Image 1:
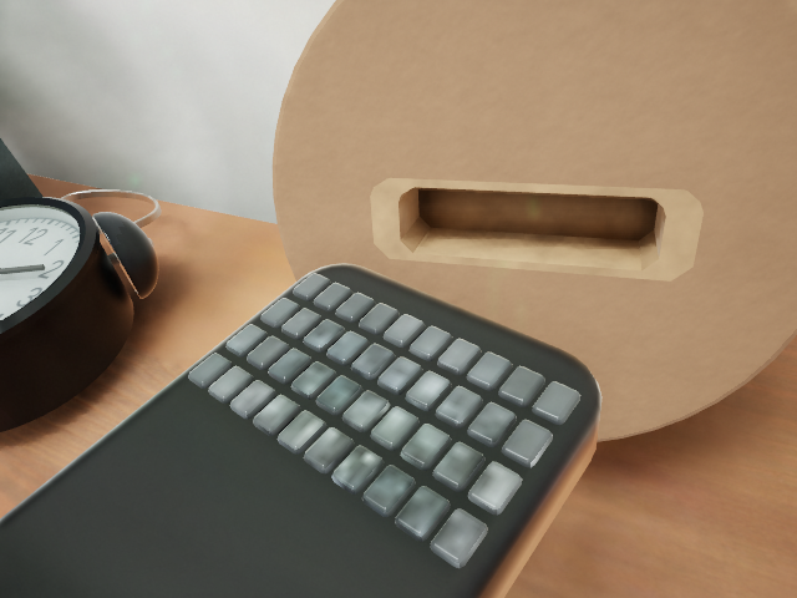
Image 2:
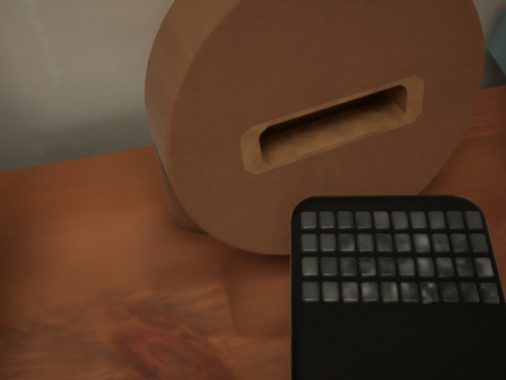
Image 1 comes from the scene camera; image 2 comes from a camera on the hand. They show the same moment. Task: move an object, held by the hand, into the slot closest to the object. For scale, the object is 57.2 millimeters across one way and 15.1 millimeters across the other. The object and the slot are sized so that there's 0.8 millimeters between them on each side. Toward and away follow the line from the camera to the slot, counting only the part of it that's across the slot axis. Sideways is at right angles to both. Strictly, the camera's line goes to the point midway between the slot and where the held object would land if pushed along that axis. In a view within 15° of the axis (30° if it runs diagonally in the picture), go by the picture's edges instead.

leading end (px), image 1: (458, 326)
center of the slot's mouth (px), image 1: (523, 227)
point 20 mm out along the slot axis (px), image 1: (510, 264)
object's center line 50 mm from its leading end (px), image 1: (232, 565)
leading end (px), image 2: (382, 203)
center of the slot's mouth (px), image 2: (335, 124)
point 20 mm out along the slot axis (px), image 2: (361, 154)
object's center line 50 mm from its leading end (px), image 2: (401, 364)
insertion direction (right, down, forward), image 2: [-0.34, -0.58, 0.74]
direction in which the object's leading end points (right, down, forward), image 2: [0.03, -0.82, 0.58]
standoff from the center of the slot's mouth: 44 mm
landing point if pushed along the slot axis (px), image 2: (321, 131)
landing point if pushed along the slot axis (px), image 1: (498, 230)

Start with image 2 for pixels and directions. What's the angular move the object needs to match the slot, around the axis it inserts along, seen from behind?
2 degrees counterclockwise

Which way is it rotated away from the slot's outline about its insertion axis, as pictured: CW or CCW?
CW

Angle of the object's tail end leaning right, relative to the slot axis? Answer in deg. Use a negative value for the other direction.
-27

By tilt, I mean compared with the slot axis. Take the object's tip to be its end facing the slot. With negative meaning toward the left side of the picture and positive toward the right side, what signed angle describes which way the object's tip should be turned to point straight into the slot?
-27°

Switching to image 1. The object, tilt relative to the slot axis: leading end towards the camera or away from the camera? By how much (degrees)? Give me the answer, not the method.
towards, 21 deg
